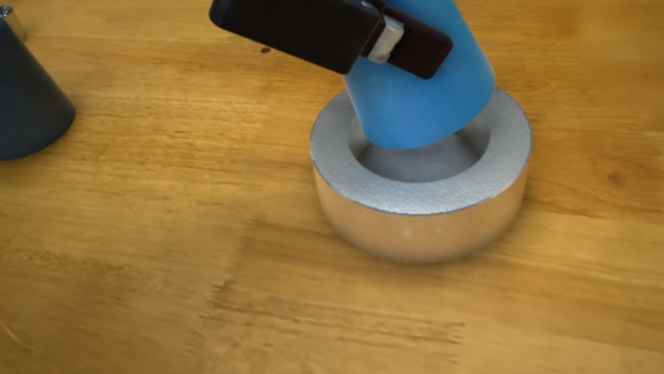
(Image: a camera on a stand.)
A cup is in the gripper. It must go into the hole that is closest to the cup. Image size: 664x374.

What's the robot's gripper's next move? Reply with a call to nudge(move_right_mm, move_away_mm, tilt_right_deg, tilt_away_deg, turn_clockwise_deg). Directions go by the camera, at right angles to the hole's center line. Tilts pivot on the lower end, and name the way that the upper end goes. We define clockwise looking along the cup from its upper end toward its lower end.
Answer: nudge(-4.6, -9.2, 21, -2, 0)
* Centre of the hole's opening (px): x=417, y=131
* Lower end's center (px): x=425, y=99
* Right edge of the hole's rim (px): x=490, y=130
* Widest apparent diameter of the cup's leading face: 143 px
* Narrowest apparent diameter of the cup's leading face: 79 px
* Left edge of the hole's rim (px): x=347, y=133
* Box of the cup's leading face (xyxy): [362, 54, 495, 149]
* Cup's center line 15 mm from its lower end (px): x=415, y=78
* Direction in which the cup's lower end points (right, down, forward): [0.46, 0.65, 0.60]
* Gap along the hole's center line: 15 mm
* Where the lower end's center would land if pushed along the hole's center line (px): x=425, y=120
